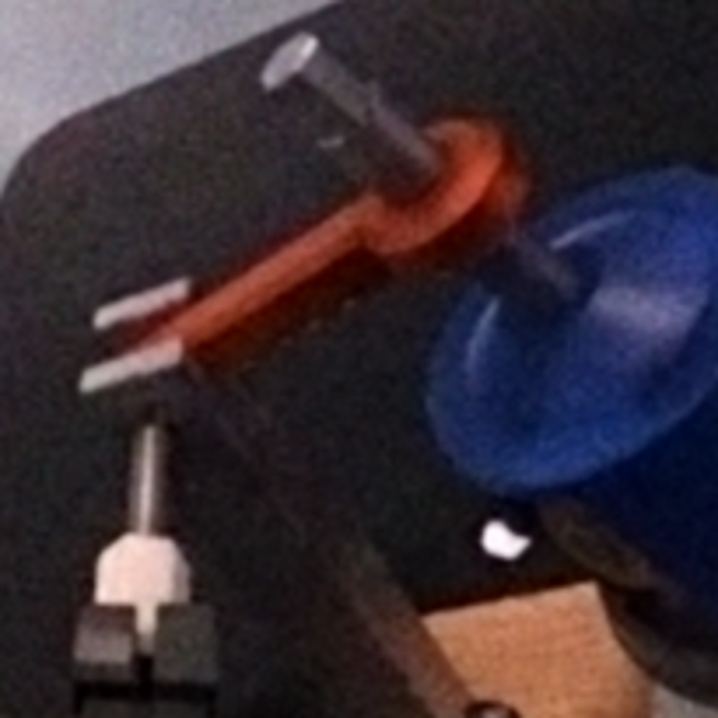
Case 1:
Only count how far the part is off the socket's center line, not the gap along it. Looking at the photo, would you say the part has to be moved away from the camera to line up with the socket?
No

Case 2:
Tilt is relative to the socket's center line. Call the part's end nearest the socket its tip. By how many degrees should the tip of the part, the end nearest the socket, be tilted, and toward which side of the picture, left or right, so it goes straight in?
4° to the right

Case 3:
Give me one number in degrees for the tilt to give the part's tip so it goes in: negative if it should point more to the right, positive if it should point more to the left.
-4°

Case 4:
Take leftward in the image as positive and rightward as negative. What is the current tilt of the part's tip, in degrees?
4°

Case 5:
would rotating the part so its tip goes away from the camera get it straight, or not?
no

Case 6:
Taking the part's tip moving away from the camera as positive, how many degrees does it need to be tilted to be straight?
-3°

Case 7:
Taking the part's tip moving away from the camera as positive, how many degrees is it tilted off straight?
3°
